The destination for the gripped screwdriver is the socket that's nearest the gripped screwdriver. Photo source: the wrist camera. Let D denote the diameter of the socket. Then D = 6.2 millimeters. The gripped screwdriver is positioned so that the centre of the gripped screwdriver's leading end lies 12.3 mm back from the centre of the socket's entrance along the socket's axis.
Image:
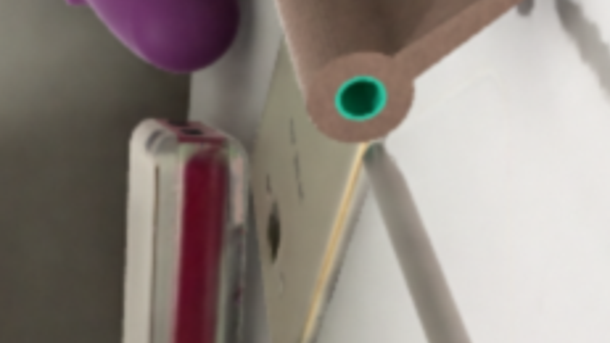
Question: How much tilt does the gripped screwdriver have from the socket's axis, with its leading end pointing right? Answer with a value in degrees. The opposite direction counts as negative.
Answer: -1
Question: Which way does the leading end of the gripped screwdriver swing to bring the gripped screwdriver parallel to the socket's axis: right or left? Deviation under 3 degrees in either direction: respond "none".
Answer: none
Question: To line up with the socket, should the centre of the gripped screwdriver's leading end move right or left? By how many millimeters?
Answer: right, 0.5 mm
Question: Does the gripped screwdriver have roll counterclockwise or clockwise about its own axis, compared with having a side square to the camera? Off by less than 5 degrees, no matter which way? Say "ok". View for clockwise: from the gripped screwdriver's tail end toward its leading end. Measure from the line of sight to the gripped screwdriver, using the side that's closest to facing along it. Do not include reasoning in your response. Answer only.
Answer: counterclockwise
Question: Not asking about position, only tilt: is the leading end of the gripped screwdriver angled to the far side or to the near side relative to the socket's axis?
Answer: far side
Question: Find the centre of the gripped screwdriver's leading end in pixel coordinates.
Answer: [372, 144]
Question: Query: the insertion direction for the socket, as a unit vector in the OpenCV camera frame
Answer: [-0.18, -0.58, 0.80]
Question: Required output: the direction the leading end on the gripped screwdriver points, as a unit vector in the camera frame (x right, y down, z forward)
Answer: [-0.18, -0.51, 0.84]
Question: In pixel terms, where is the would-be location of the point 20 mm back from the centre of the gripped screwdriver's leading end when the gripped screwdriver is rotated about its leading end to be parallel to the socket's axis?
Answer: [401, 230]
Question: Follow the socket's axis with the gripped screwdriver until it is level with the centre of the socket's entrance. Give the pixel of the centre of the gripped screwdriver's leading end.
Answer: [356, 96]
